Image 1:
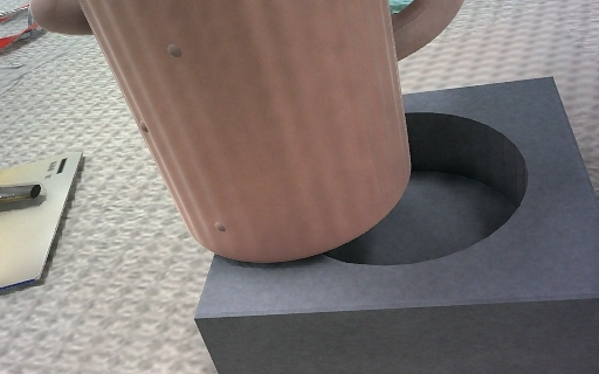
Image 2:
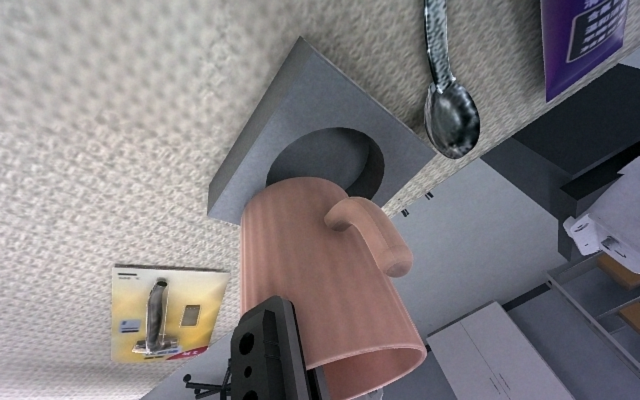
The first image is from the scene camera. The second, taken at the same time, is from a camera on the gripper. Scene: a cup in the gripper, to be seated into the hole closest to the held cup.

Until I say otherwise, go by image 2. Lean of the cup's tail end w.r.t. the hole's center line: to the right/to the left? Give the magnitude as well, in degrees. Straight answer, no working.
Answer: left, 1.5 degrees
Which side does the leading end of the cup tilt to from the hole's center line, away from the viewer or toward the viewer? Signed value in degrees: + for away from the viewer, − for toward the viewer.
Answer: -0.8
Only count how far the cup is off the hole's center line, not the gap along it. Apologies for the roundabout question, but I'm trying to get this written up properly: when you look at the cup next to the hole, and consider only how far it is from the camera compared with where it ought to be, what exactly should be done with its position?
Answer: Move it closer to the camera
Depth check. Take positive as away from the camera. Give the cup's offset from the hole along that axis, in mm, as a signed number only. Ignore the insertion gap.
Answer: +20
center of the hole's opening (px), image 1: x=397, y=178
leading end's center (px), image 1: x=295, y=184
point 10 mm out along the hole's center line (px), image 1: x=393, y=152
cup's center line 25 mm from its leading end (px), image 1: x=276, y=119
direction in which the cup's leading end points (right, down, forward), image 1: [0.23, 0.79, 0.57]
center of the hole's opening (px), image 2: x=327, y=184
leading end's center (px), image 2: x=298, y=219
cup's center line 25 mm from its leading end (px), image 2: x=305, y=248
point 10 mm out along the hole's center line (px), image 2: x=331, y=194
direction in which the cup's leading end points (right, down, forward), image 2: [-0.23, -0.67, 0.70]
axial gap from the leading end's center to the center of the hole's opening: 1 mm
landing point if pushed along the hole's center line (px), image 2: x=297, y=217
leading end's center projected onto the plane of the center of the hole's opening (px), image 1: x=296, y=187
